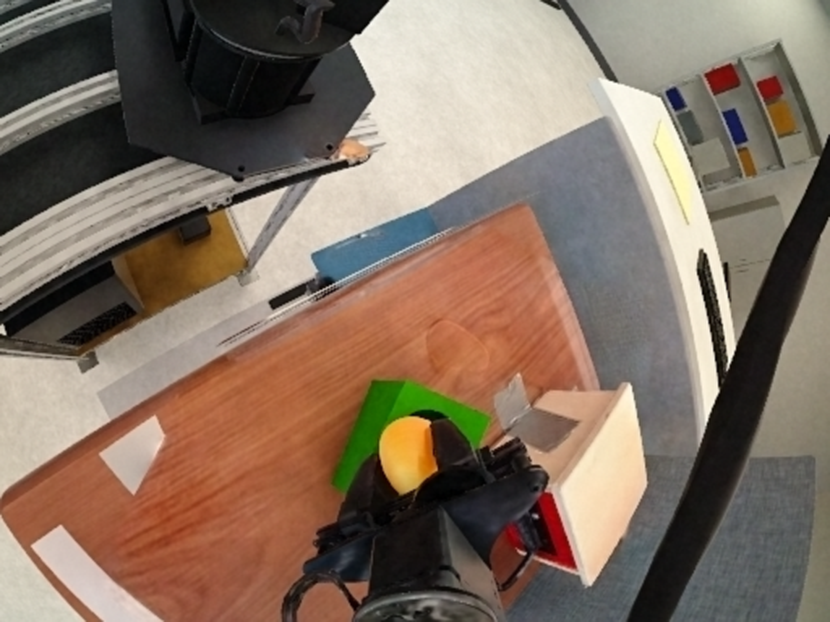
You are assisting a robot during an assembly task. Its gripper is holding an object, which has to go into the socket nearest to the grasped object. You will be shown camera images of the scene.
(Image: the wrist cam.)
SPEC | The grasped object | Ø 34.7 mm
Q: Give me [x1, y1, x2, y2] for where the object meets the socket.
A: [320, 380, 500, 560]
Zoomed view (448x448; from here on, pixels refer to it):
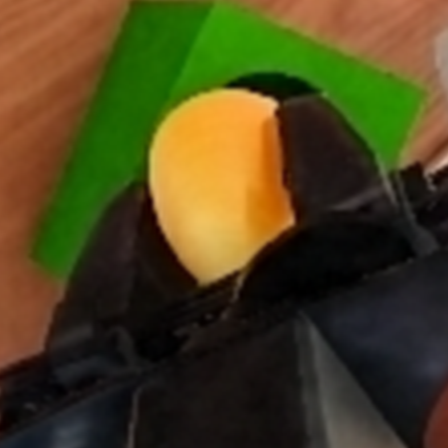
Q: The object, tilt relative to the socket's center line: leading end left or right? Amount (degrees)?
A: right, 2°
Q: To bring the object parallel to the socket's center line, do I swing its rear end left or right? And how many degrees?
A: right, 2°
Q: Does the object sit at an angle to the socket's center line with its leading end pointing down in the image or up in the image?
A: up
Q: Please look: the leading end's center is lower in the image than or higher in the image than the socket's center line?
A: lower
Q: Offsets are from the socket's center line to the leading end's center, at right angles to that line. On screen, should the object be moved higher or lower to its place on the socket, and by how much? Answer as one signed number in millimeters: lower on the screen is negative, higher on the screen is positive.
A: +1.8 mm
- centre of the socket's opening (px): (269, 149)
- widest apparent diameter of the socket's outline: 158 px
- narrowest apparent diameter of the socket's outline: 153 px
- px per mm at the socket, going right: 4.4
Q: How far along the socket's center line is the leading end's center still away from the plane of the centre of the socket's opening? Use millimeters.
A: Hard to tell when looking along the axis: probably 6 to 28 mm. A side view would help.
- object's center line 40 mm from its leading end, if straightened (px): (236, 184)
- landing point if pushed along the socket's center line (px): (229, 157)
